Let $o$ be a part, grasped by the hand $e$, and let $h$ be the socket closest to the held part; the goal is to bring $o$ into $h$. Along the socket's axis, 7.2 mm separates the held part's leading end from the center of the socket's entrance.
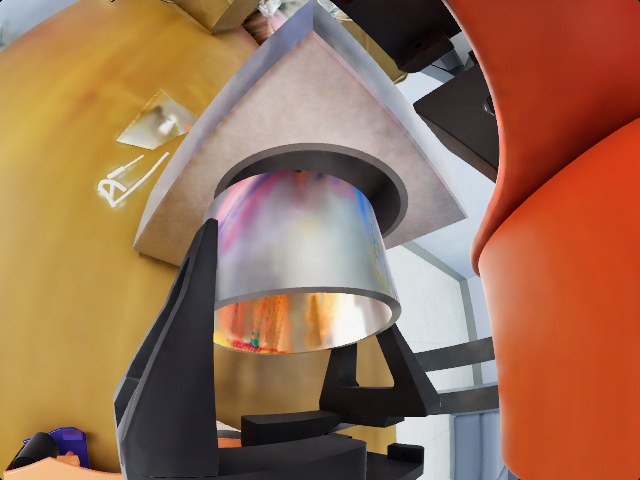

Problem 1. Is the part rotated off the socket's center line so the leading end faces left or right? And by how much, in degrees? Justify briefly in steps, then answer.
Leading end at (289, 237)
30 mm back along its center line: (293, 294)
If it were straight, that would be at (287, 297)
The difference has a component of 6.1 px right
At about 2.31 px/mm, that's 6.1 / 2.31 = 2.6 mm
Its rear end leans asin(2.6 / 30) = 5° that way, so its leading end points left
So: 5° left

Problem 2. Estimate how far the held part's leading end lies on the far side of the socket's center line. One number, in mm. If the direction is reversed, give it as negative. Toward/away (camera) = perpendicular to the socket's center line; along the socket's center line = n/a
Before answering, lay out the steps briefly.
Leading end at (289, 237), socket at (311, 216)
Gap along the axis ≈ 7.2 mm
Pushed straight in, it lands at (290, 224)
Its miss has a component of 8.7 px farther from the camera
Scale that way ≈ 1.11 px/mm
Offset = 8.7 / 1.11 = 7.8 mm
So: 7.8

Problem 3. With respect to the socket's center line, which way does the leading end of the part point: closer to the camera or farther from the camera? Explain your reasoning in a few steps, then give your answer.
Leading end at (289, 237)
30 mm back along its center line: (293, 294)
If it were straight, that would be at (287, 297)
The difference has a component of 2.5 px closer to the camera
At about 0.67 px/mm, that's 2.5 / 0.67 = 3.7 mm
Its rear end leans asin(3.7 / 30) = 7° that way, so its leading end points farther from the camera
So: farther
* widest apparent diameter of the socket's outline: 180 px
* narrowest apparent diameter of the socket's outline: 105 px
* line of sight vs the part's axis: 54°
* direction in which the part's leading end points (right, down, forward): [-0.12, -0.81, 0.57]
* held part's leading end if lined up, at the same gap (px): (311, 229)
